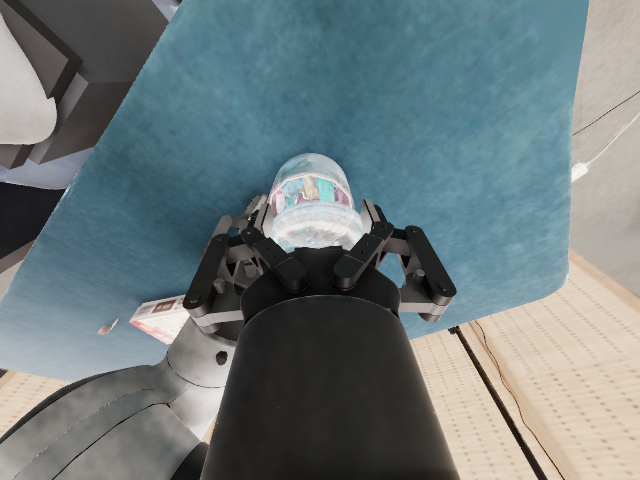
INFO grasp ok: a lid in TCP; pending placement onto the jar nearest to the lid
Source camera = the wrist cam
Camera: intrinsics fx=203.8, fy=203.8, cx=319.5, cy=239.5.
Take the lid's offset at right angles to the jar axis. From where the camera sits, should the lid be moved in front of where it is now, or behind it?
in front

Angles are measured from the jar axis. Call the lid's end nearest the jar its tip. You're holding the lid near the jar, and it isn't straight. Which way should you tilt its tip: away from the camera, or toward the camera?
away

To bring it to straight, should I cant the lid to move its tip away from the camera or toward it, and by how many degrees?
Tip away from the camera, 11.7°

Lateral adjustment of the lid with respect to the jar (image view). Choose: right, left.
Left

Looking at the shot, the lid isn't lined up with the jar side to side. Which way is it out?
Right
